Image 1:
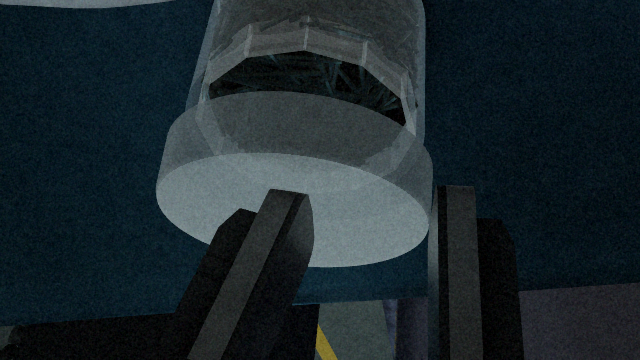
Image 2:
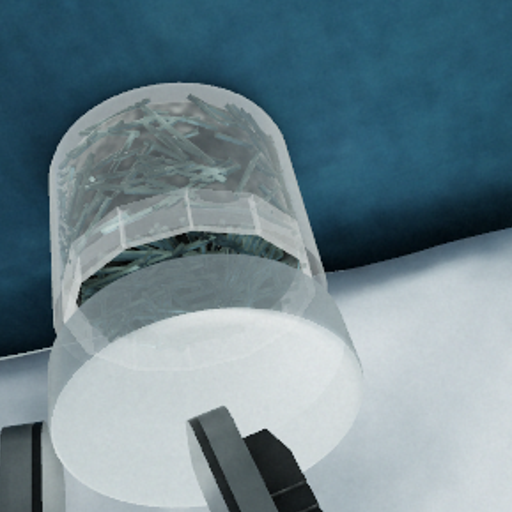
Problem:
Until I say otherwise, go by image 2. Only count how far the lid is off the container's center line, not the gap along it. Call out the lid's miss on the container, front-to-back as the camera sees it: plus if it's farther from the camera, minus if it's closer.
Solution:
+1.9 mm
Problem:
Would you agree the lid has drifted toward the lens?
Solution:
No
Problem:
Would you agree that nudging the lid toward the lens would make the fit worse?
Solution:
No
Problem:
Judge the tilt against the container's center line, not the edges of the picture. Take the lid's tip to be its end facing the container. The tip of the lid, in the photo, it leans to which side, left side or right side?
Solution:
left
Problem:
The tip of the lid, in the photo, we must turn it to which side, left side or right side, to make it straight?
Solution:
right
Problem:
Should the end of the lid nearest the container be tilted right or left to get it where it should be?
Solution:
right
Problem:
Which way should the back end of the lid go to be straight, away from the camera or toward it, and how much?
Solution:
Away from the camera, 10 degrees.
